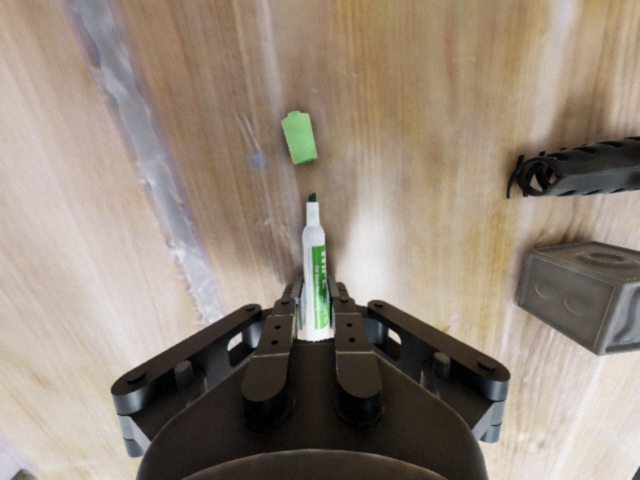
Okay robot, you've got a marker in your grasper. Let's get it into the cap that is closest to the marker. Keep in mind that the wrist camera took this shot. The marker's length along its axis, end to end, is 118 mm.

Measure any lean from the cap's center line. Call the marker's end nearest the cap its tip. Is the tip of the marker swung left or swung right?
It's swung right.
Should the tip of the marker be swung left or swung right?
It should be swung left.
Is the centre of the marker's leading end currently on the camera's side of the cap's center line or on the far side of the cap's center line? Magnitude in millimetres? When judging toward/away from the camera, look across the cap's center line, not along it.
Can't tell exactly from this view: somewhere between 1.0 mm to the camera's side and 27.0 mm to the far side. A closer look or another angle would help.
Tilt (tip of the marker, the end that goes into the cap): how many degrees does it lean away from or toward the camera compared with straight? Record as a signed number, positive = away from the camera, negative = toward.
6°
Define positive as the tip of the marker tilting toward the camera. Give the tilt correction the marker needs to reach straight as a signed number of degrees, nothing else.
6
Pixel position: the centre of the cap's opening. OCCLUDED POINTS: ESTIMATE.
(305, 160)
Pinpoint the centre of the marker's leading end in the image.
(313, 192)
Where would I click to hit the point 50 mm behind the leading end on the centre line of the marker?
(315, 261)
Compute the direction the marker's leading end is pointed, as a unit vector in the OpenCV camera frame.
[-0.03, -0.98, -0.20]
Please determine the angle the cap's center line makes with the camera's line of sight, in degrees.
85 degrees
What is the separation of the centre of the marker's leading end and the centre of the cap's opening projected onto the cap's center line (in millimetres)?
20.6 mm
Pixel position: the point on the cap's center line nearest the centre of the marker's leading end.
(313, 192)
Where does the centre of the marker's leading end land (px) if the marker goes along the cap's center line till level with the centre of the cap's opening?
(305, 161)
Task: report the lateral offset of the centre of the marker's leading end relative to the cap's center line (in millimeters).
5.3 mm
